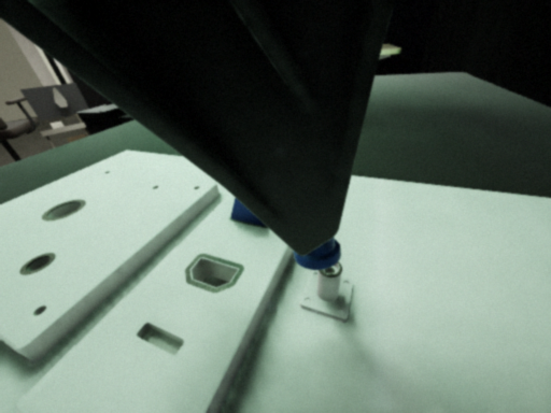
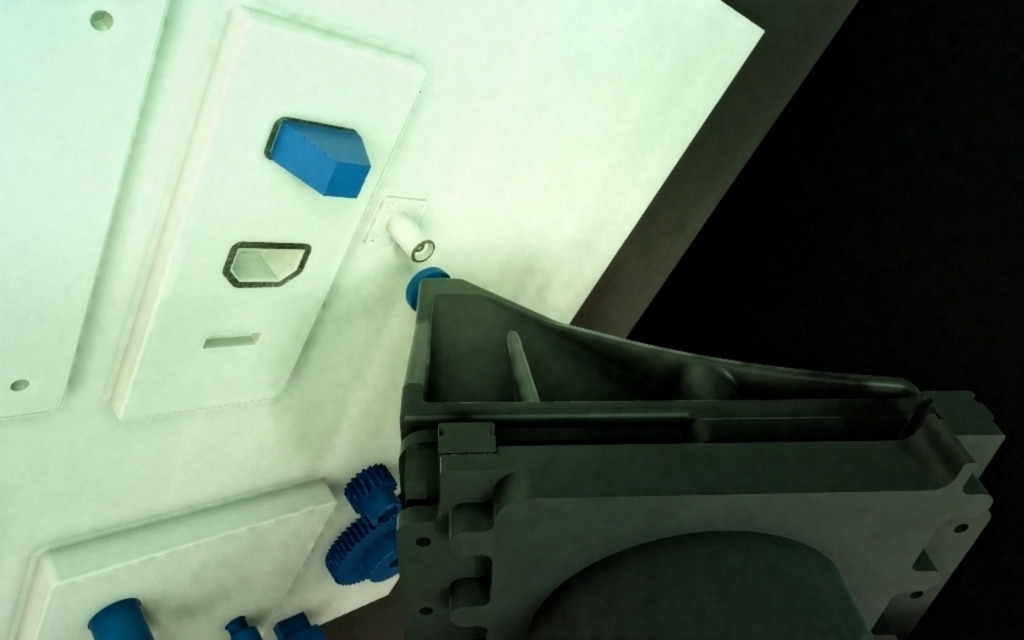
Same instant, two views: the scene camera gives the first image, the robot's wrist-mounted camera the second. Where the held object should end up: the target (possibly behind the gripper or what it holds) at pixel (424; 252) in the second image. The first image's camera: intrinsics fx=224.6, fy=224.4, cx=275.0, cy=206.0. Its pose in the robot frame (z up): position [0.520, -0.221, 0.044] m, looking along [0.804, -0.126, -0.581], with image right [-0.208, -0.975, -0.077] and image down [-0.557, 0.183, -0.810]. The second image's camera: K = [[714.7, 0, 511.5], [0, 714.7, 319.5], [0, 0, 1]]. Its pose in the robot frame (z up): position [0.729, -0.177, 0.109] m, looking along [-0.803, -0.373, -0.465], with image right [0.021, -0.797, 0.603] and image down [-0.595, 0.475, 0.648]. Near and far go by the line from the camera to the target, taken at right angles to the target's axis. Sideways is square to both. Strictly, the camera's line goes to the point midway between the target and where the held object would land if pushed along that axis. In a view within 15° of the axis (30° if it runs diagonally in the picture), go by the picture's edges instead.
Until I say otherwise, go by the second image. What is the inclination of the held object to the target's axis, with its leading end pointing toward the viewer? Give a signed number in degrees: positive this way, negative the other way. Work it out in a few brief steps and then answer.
If it were straight, the held object would be seen about 56° from end-on
It's seen about 42° from end-on
Its rear end leans 56 - 42 = 14° toward the viewer, so its leading end points away from the viewer
Answer: -14
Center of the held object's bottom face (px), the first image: [317, 255]
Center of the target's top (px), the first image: [330, 266]
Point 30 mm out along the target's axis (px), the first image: [337, 194]
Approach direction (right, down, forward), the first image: [0.08, 0.81, 0.58]
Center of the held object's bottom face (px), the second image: [426, 287]
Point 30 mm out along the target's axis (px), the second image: [482, 316]
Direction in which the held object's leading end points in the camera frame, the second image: [-0.56, -0.51, 0.65]
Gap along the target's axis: 10.2 mm
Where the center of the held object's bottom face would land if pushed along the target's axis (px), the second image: [407, 266]
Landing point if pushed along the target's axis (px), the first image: [316, 276]
